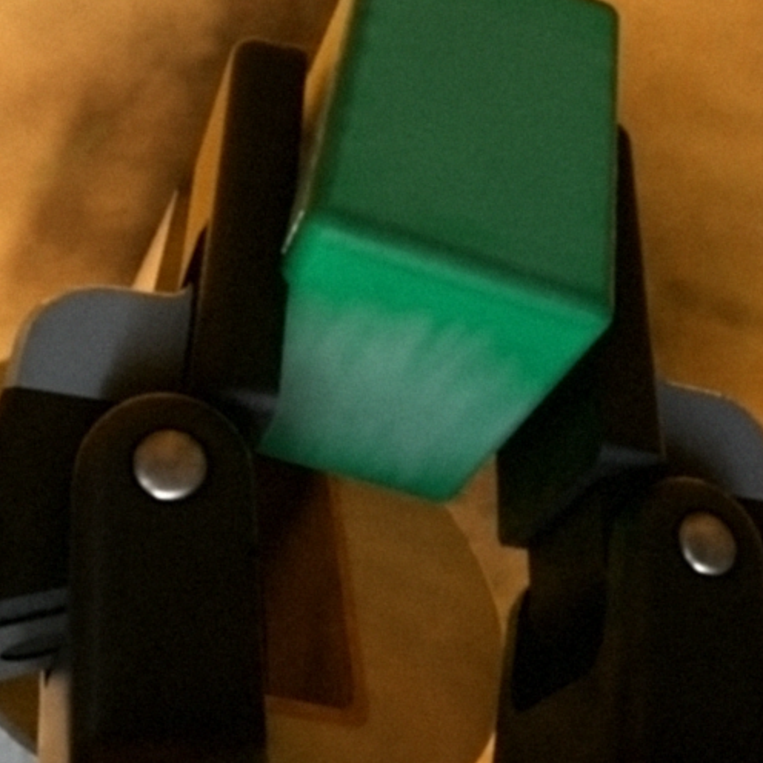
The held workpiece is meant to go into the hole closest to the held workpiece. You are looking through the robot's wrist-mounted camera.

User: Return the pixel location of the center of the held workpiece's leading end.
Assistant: (357, 318)

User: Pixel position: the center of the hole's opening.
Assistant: (229, 544)

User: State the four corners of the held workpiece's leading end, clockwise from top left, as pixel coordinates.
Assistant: (277, 149), (483, 219), (450, 513), (200, 443)

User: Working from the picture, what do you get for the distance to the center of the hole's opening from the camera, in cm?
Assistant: 15.2 cm

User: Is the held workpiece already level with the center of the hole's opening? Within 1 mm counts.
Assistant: No

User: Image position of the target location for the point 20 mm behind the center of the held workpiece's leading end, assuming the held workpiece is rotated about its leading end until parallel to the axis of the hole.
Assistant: (443, 165)

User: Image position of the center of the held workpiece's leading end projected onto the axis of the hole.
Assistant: (355, 318)

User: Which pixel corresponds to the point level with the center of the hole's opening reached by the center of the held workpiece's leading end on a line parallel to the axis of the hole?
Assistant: (231, 543)

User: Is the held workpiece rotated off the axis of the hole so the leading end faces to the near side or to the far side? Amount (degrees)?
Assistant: 24° to the far side

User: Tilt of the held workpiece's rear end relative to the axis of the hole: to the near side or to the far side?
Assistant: Near side

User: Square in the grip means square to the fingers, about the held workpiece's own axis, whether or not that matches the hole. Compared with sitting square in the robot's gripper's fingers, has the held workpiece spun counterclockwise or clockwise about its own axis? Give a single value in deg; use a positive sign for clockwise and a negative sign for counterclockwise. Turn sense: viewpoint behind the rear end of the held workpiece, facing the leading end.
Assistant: 7

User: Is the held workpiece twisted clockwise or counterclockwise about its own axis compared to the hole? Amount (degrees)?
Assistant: 6° clockwise

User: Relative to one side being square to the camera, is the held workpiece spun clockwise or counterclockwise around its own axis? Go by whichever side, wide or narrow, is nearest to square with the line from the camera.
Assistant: Counterclockwise
